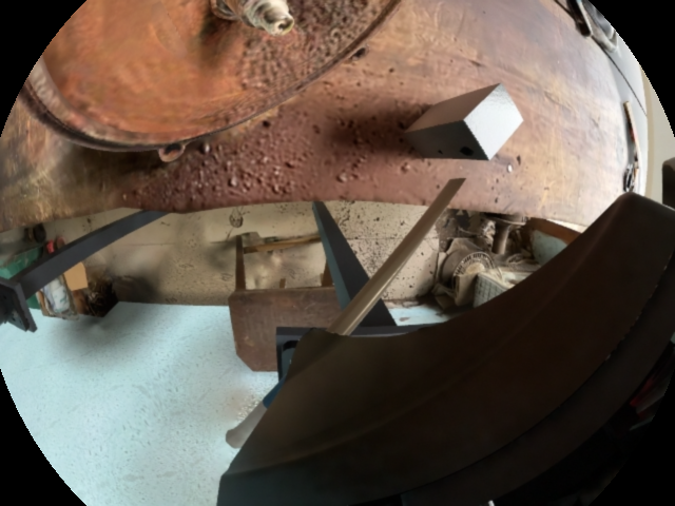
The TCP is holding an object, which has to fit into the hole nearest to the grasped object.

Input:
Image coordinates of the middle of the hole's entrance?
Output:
(466, 151)
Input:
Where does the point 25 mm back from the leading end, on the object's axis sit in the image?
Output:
(433, 213)
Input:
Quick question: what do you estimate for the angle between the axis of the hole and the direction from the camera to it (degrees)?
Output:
61
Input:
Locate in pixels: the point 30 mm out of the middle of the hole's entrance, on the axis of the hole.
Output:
(432, 186)
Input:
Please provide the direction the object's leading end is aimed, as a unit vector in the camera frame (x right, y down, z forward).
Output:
[0.64, -0.77, 0.06]
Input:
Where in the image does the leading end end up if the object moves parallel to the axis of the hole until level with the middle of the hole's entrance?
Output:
(477, 157)
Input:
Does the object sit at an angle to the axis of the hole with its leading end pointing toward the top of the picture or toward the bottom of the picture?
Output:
Up
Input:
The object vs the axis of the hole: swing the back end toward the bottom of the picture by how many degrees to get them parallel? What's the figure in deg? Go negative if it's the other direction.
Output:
-6
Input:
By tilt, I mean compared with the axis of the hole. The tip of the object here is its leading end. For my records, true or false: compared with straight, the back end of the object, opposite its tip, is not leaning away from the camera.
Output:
True
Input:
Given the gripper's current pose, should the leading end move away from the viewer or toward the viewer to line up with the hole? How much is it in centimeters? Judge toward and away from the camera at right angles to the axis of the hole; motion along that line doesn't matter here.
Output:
0.43 cm away
